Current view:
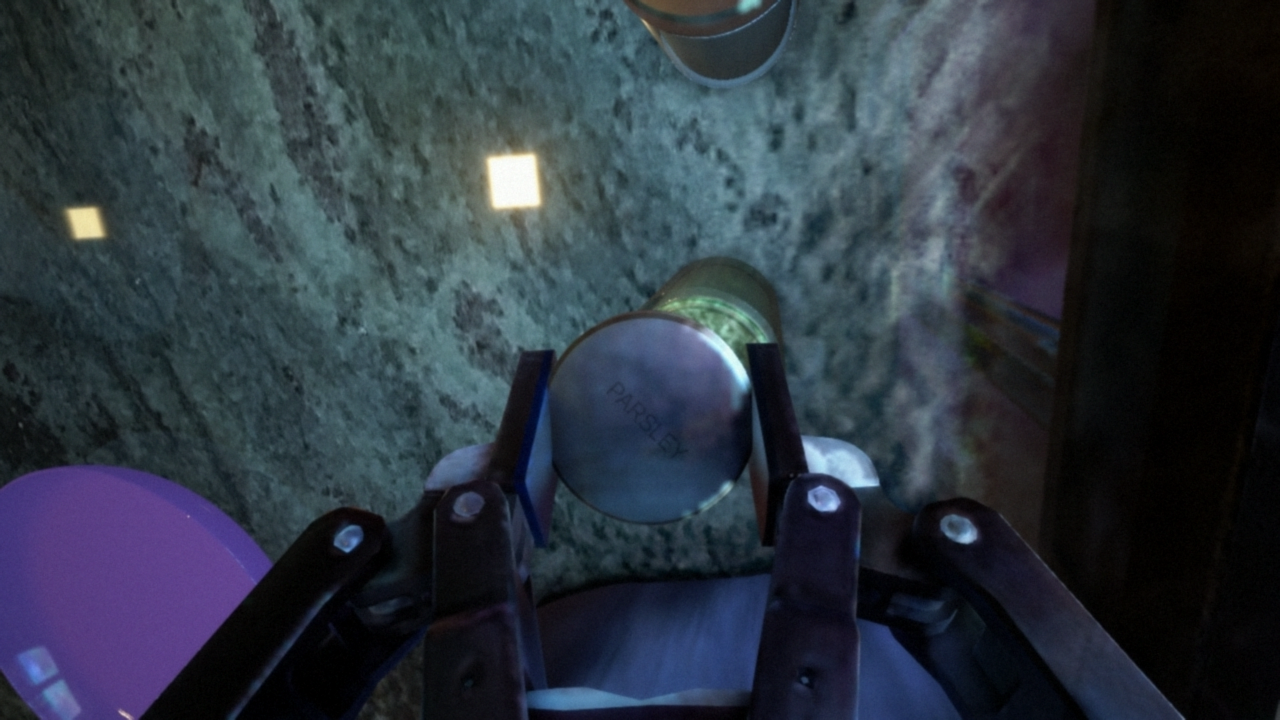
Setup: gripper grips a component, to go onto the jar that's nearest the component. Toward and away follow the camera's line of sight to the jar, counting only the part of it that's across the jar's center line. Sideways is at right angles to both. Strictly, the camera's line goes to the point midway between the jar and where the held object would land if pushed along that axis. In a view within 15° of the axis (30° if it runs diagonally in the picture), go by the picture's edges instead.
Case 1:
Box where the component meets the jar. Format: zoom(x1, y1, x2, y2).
zoom(520, 250, 860, 590)
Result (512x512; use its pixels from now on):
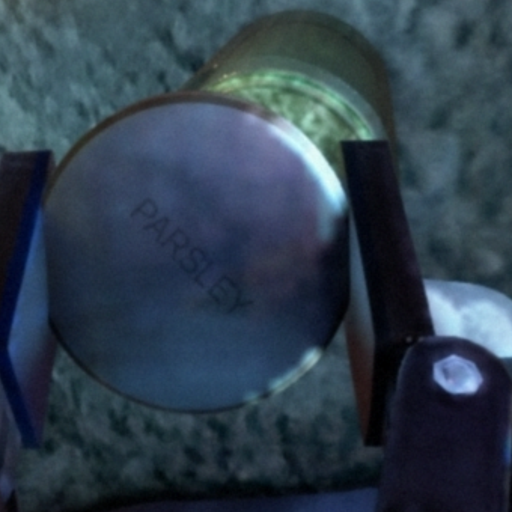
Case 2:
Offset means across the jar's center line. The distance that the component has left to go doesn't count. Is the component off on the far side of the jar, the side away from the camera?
Yes
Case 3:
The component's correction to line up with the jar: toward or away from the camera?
Toward
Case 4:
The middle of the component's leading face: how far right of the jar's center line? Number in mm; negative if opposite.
-6.8
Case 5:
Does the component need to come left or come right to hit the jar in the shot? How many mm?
Right, 6.8 mm
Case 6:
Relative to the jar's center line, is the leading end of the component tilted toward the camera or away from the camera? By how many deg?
away, 11.7°
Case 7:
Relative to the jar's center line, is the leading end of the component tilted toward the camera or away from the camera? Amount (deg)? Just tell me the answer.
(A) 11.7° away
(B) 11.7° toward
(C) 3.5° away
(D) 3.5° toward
A
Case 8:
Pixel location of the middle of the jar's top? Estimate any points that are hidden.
x=262, y=198
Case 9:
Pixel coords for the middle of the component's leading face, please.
x=195, y=240
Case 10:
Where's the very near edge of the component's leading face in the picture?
x=253, y=101
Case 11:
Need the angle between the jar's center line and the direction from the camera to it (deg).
18.6°
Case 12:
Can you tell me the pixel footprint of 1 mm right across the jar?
6.3
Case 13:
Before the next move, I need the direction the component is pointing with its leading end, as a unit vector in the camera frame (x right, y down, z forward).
[0.05, -0.11, 0.99]
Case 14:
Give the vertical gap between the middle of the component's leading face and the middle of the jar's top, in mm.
13.1 mm
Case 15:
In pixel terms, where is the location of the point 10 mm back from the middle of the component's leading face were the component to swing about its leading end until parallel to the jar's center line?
x=183, y=265
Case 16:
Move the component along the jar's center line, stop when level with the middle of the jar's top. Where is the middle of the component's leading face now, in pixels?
x=209, y=212
